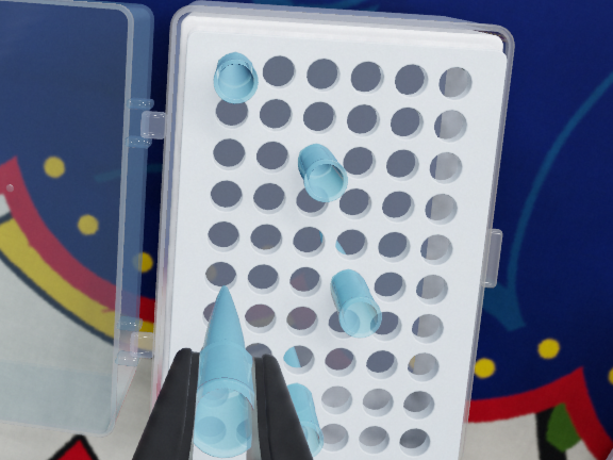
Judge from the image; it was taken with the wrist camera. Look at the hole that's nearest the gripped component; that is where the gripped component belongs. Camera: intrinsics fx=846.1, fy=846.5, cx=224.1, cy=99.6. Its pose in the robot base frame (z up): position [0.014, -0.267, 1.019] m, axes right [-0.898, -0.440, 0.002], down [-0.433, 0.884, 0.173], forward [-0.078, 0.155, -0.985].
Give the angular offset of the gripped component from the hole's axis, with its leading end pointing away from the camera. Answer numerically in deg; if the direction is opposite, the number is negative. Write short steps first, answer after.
If it were straight, the gripped component would be seen about 23° from end-on
It's seen about 13° from end-on
Its tail end leans 23 - 13 = 10° closer to the camera, so its leading end points farther from the camera
Answer: 10
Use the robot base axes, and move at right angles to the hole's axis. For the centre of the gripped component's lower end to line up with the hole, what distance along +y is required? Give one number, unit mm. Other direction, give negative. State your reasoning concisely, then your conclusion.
Move right ≈ -0.2 mm, along [-0.90, -0.44, 0.00]
Move farther from the camera ≈ 0.0 mm, along [-0.44, 0.90, 0.00]
y: -0.2 × -0.44 + 0.0 × 0.9 = 0.1 mm
Answer: 0.1
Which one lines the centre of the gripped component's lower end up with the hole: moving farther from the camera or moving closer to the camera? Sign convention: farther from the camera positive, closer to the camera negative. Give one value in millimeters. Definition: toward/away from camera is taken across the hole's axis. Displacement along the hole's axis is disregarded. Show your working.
Leading end at [224, 289], hole at [223, 237]
Gap along the axis ≈ 32.6 mm
Pushed straight in, it lands at [224, 237]
Its miss has a component of 0.1 px closer to the camera
Scale that way ≈ 3.87 px/mm
Offset = 0.1 / 3.87 = 0.0 mm
Answer: 0.0
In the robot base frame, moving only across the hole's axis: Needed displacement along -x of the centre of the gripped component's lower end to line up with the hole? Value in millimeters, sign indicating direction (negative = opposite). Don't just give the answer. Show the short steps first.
Move right ≈ -0.2 mm, along [-0.90, -0.44, 0.00]
Move farther from the camera ≈ 0.0 mm, along [-0.44, 0.90, 0.00]
x: -0.2 × -0.9 + 0.0 × -0.44 = 0.2 mm
Answer: -0.2
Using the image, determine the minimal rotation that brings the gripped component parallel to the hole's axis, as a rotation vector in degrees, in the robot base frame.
[-9, -4, 0]
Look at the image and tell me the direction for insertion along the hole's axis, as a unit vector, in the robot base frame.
[0.00, 0.00, -1.00]
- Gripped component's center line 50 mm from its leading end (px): [224, 365]
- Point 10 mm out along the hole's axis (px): [223, 251]
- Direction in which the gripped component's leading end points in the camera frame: [0.00, 0.00, 1.00]
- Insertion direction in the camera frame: [0.00, -0.17, 0.98]
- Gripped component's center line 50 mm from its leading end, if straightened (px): [224, 419]
